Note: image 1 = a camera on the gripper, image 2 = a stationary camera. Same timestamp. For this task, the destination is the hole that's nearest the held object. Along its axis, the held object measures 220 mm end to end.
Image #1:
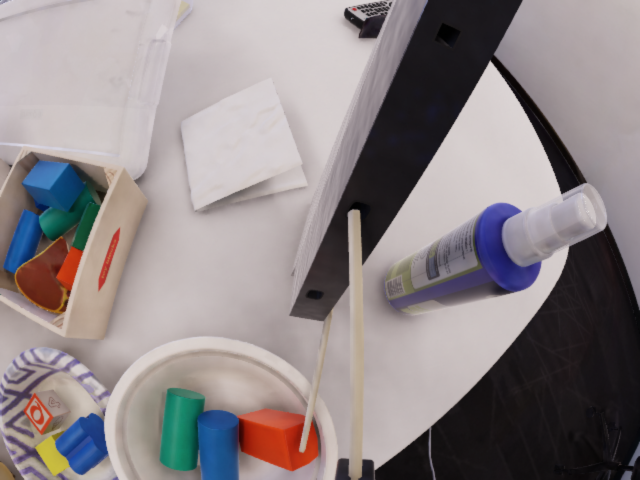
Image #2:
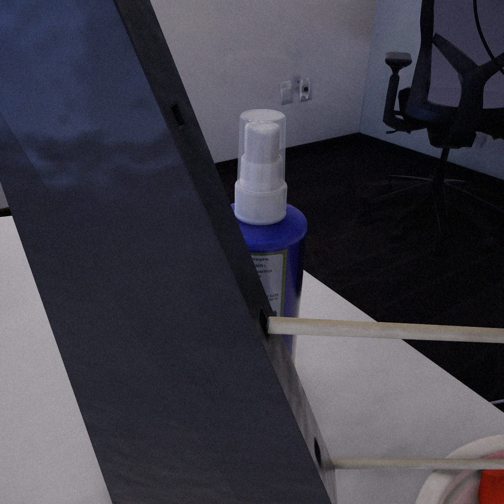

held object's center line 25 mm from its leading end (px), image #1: (355, 277)
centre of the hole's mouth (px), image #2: (264, 323)
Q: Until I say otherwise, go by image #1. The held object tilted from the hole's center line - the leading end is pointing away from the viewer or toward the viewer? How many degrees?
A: 29° toward
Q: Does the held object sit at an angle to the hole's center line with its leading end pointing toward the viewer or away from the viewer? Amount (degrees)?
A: 29° toward
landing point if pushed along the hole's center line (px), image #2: (262, 326)
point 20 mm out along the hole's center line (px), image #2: (322, 311)
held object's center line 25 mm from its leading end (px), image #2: (340, 328)
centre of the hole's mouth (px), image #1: (359, 211)
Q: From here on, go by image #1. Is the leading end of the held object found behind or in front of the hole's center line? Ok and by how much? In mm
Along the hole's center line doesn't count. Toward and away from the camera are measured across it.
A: 2 mm in front
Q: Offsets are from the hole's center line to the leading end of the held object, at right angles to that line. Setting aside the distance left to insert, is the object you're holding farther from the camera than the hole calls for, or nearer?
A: Nearer
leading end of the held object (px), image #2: (267, 324)
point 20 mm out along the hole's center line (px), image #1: (360, 252)
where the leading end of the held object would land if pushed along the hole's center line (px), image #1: (353, 207)
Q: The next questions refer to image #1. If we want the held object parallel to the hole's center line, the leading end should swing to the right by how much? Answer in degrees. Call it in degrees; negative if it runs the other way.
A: 1
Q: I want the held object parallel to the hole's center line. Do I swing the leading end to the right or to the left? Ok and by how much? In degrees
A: 1° right
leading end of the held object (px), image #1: (353, 211)
